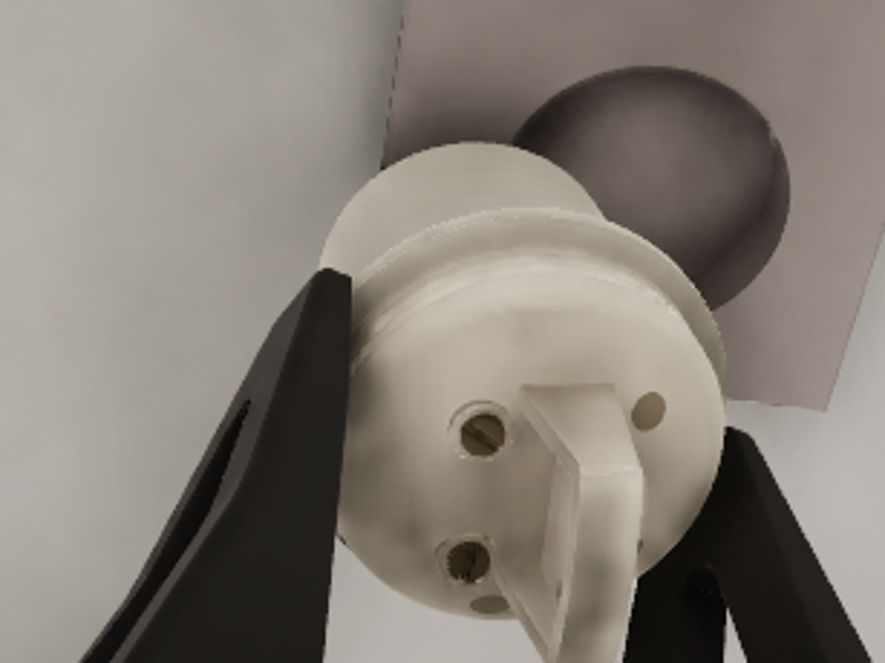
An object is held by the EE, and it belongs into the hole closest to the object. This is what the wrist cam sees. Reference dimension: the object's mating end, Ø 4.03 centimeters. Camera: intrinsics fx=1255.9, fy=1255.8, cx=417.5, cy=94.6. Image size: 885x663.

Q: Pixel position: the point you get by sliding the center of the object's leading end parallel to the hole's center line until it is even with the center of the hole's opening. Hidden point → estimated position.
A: (465, 243)

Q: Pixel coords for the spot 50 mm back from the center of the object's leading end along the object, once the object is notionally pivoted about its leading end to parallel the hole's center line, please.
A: (470, 537)

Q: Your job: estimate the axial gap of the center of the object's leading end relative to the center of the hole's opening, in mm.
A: 9.5 mm

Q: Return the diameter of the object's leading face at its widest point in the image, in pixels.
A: 297 px

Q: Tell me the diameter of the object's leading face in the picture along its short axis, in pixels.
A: 260 px

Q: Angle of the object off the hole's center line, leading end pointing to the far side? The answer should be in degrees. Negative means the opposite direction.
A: 1

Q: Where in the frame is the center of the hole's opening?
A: (640, 204)

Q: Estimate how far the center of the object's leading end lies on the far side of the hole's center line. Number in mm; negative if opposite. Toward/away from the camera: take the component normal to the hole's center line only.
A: 2.2

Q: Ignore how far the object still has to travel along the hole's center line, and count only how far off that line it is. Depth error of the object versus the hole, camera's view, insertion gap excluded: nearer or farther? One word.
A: farther

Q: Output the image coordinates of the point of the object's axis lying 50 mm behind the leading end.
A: (550, 519)

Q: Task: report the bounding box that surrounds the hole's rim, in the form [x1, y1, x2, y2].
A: [493, 66, 790, 330]

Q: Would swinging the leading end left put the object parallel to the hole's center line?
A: no

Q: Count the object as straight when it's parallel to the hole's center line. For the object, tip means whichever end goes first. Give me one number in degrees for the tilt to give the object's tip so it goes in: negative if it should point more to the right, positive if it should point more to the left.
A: -9°

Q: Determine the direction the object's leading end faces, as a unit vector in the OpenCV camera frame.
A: [-0.13, -0.34, 0.93]

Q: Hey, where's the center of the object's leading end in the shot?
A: (465, 278)

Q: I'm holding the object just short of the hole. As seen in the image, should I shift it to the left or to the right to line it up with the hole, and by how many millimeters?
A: To the right, 25.2 mm

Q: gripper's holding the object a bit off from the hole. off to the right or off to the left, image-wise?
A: to the left

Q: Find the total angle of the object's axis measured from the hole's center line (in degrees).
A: 9°
